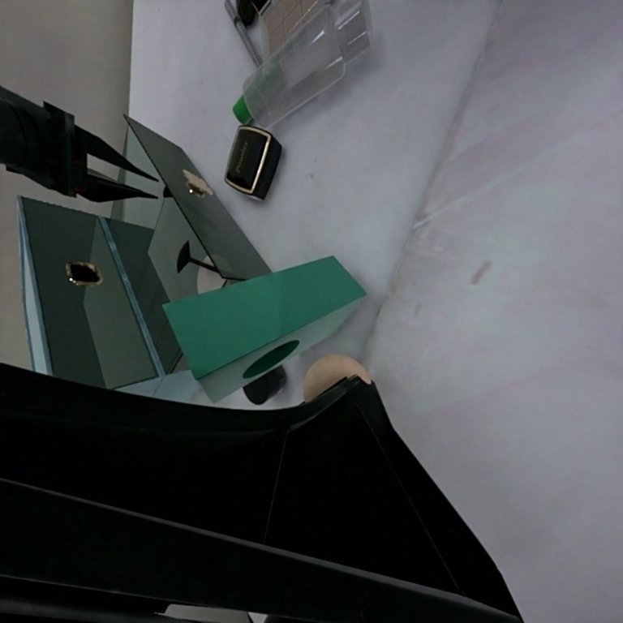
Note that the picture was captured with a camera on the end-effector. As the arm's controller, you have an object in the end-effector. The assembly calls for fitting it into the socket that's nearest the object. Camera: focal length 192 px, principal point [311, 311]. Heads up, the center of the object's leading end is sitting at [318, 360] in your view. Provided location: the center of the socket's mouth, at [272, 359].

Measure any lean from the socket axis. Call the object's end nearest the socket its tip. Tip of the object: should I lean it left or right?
Left.
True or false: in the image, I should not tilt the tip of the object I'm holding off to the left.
False
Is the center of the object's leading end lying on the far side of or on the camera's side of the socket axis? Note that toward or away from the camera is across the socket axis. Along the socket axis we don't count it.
Camera's side
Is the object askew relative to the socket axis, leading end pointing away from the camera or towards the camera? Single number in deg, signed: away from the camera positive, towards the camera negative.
-1
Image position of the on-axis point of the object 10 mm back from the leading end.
[327, 374]
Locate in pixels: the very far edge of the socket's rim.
[278, 363]
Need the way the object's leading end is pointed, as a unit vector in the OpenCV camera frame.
[-0.54, -0.78, 0.30]
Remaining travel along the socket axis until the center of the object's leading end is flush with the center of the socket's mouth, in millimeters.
20 mm
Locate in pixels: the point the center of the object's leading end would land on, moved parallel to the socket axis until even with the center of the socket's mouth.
[300, 334]
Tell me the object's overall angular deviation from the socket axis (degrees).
2 degrees
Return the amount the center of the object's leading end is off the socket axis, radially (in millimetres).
28 mm
